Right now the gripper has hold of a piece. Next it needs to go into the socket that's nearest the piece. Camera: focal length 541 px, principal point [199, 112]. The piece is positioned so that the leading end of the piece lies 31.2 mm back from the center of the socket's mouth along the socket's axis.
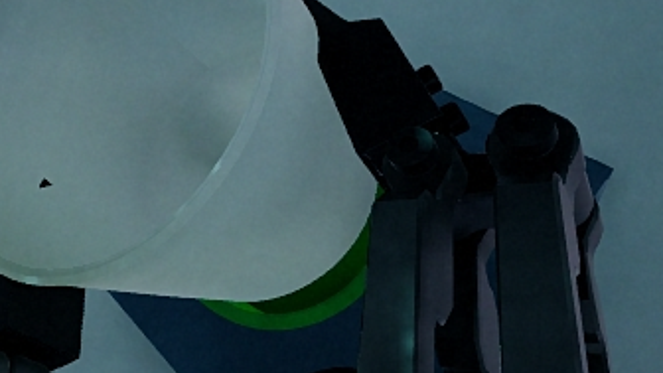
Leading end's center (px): [253, 169]
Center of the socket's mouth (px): [271, 194]
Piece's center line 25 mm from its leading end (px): [213, 144]
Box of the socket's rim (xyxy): [174, 92, 387, 313]
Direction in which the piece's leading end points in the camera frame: [0.51, 0.35, 0.79]
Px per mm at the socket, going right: 2.7
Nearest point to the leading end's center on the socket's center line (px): [235, 167]
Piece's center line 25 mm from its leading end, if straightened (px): [217, 140]
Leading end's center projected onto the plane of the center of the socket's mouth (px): [288, 196]
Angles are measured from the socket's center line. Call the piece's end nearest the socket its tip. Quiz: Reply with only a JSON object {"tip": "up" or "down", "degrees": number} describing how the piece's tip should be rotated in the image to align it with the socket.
{"tip": "down", "degrees": 2.1}
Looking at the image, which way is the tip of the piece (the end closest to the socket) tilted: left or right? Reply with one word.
right
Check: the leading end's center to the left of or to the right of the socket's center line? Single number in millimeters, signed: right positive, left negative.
6.1
